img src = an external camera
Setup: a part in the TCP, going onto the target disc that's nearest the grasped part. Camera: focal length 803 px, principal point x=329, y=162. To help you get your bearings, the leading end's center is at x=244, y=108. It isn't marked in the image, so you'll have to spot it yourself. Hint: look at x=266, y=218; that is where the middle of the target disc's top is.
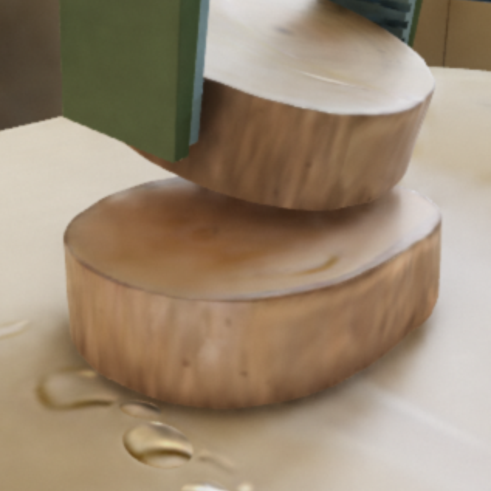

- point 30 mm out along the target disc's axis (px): x=270, y=55
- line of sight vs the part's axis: 67°
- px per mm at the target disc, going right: 5.5
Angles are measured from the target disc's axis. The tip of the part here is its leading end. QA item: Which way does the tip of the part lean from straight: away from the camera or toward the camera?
The tip leans 11° away from the camera.
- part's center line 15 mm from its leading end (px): x=264, y=42
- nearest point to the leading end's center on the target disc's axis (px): x=268, y=141
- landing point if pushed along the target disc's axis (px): x=242, y=176
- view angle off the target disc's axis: 69°
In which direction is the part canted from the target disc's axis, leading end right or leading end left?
left
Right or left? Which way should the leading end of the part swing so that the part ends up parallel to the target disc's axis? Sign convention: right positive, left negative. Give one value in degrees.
+15
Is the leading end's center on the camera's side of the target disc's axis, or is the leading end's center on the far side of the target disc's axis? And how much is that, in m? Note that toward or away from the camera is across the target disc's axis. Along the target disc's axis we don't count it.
far side, 0.024 m
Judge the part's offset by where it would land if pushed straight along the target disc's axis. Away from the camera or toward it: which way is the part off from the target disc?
away
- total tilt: 18°
